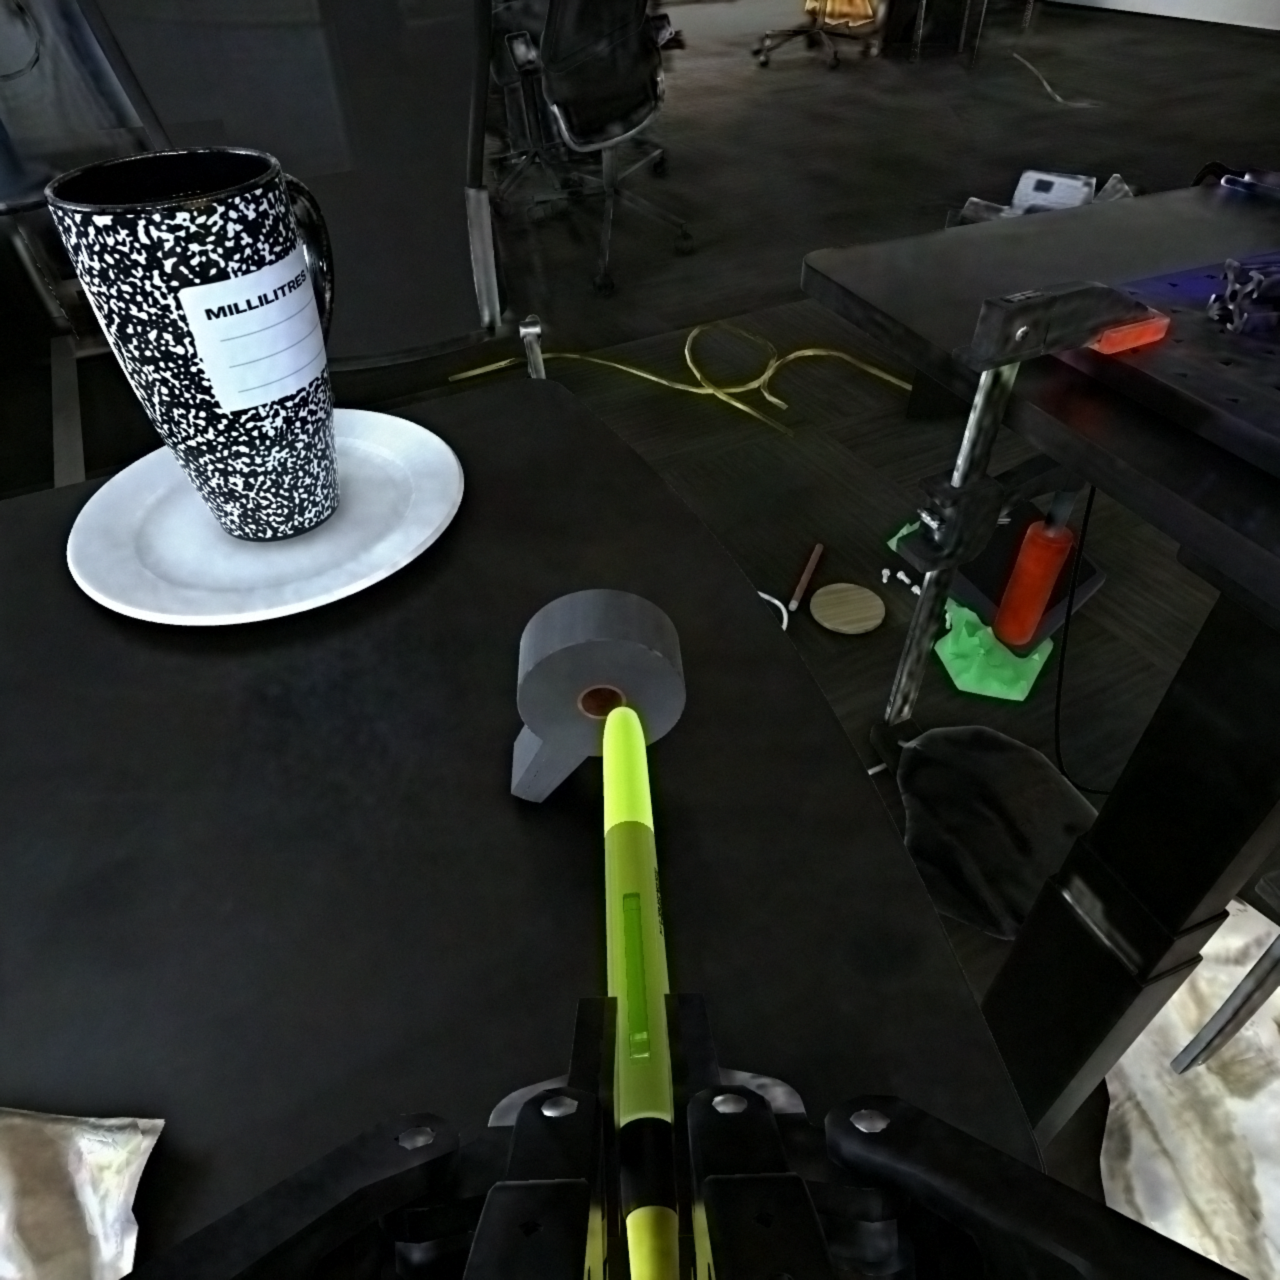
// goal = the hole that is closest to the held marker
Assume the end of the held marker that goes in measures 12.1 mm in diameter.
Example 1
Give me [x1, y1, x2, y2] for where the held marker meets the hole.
[470, 580, 770, 880]
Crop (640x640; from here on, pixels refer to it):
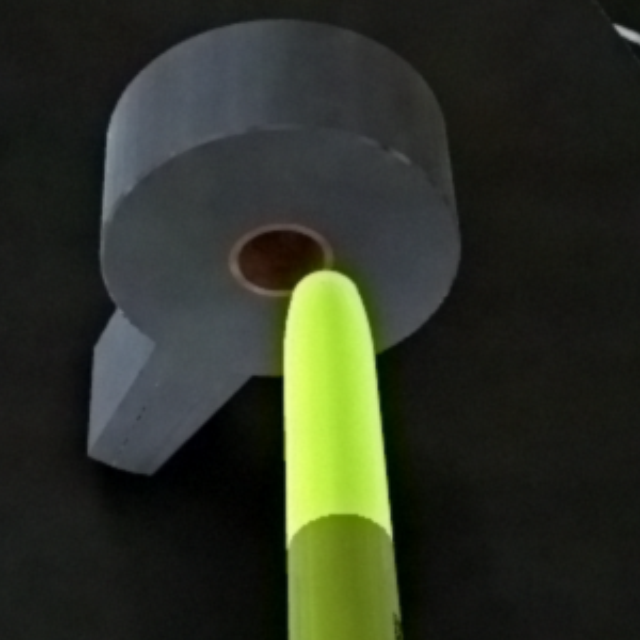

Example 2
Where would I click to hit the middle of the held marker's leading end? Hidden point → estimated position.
[325, 293]

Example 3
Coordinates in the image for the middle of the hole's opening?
[281, 260]

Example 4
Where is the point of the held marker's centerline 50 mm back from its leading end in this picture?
[339, 546]

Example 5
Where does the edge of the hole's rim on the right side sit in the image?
[325, 258]

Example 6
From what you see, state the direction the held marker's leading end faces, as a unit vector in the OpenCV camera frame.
[-0.05, -0.52, 0.85]

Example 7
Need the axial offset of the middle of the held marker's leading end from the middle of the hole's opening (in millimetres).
16 mm

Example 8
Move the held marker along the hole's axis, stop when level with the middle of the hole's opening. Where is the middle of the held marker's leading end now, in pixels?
[320, 211]

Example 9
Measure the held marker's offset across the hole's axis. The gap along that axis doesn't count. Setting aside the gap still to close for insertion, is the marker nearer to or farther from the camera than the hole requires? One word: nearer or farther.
nearer

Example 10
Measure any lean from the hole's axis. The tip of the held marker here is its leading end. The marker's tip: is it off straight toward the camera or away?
Away, by 11.0°.

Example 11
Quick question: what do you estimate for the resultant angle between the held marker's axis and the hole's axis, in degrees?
11.0 deg
